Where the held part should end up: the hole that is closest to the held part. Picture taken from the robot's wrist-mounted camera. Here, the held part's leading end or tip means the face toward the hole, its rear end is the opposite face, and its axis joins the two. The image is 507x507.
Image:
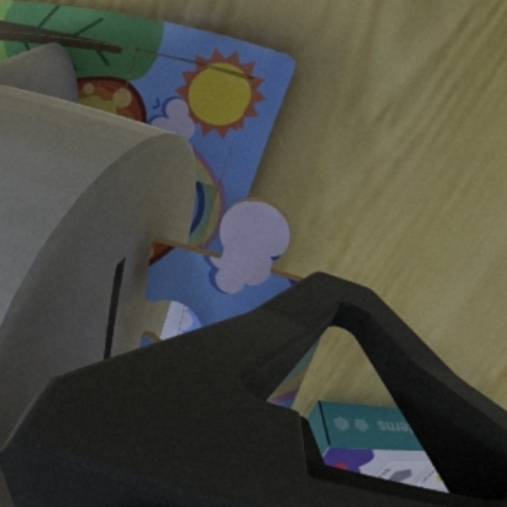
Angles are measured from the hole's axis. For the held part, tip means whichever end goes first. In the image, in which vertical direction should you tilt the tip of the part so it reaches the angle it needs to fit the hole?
Up
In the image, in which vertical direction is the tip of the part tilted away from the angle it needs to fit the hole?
Down
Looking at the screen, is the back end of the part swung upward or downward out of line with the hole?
upward
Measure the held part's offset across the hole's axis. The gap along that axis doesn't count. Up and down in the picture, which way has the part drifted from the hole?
Up
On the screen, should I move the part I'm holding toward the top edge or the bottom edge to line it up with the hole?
bottom
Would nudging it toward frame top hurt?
Yes
